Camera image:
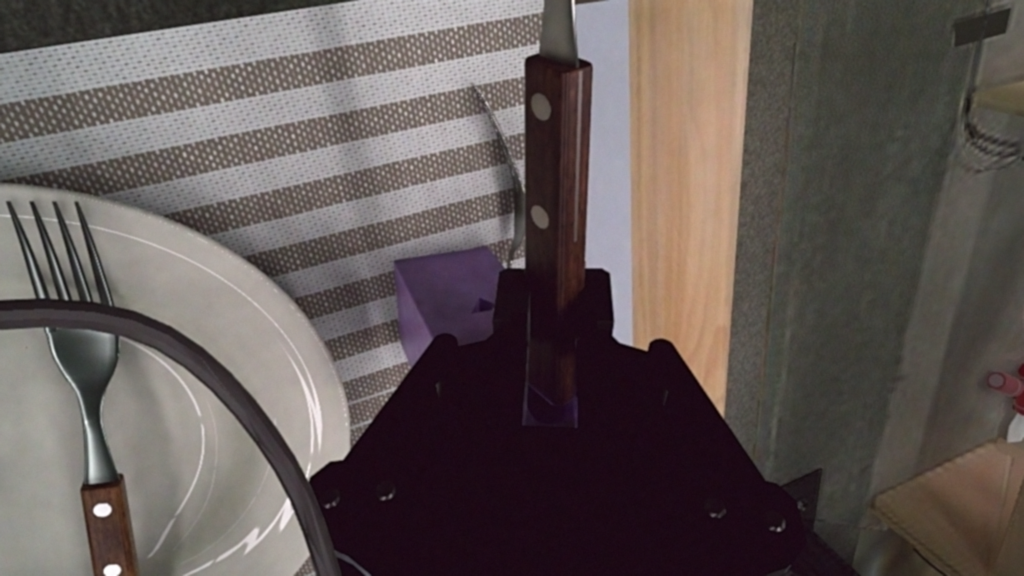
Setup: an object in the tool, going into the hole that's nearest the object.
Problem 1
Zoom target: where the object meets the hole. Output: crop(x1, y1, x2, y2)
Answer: crop(430, 210, 730, 510)
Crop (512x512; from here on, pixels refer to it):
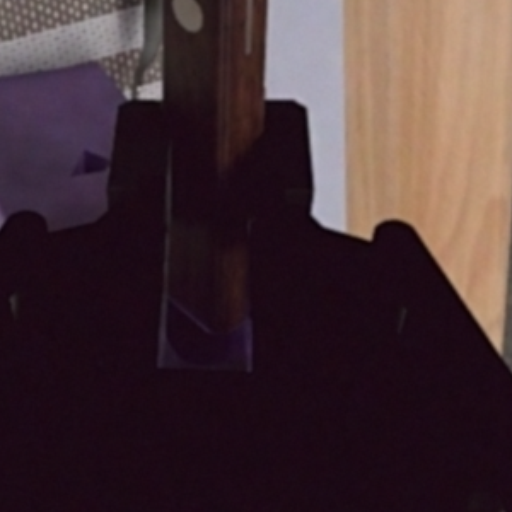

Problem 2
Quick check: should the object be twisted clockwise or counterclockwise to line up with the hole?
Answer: clockwise

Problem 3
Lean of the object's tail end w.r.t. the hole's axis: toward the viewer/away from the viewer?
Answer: Toward

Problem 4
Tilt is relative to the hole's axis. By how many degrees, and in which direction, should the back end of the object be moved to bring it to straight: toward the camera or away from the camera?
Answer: 11°, away from the camera

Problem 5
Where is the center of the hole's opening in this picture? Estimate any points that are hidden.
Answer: (205, 325)

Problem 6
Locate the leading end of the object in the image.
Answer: (208, 309)

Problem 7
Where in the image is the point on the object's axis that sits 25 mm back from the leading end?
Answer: (210, 194)

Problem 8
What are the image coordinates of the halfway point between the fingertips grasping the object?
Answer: (211, 120)

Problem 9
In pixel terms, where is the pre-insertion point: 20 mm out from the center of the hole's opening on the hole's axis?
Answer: (208, 223)

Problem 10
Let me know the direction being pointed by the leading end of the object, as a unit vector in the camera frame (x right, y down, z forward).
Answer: [0.02, 0.80, 0.60]

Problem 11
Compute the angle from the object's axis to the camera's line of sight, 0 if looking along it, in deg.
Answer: 44

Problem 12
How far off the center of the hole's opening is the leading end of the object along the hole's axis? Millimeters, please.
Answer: 3 mm

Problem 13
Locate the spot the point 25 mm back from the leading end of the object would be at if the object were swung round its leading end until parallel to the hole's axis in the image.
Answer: (211, 177)

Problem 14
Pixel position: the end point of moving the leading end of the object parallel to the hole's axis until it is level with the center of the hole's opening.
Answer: (207, 326)

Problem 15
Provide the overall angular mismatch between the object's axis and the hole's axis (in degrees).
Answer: 11
